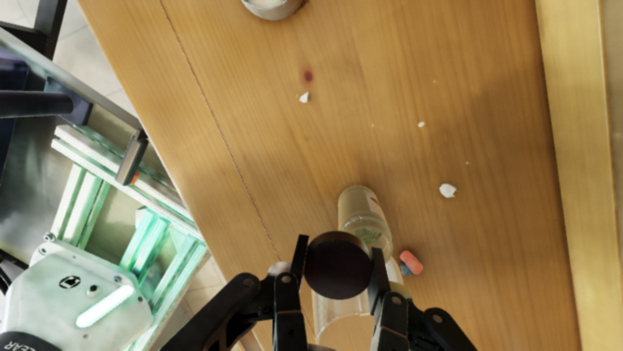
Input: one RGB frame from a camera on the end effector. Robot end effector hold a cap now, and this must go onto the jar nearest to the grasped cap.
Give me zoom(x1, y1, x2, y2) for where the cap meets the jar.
zoom(230, 160, 410, 340)
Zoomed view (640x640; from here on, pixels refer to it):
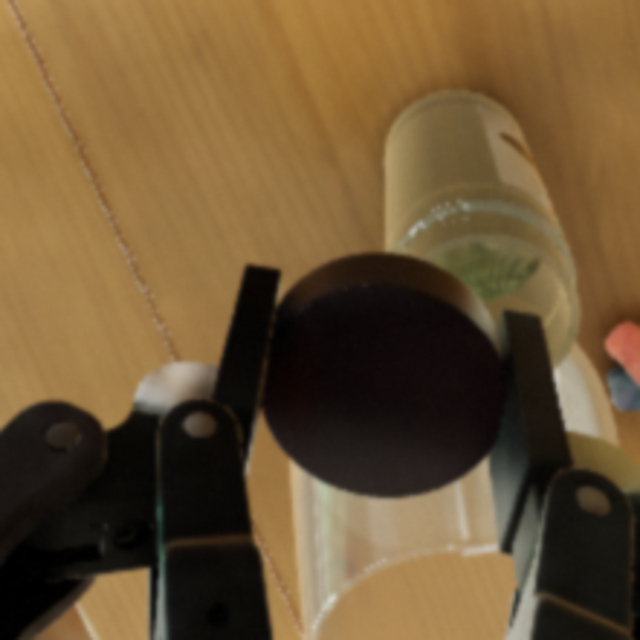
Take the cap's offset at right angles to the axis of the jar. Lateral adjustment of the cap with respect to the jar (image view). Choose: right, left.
Right
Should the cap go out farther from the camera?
Yes
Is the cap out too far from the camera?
No
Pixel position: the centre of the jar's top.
[485, 316]
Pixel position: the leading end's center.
[381, 356]
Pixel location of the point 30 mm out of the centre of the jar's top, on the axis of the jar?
[504, 415]
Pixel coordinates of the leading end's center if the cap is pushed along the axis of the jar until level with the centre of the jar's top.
[381, 299]
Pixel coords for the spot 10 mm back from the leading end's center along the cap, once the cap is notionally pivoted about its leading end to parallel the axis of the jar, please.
[381, 391]
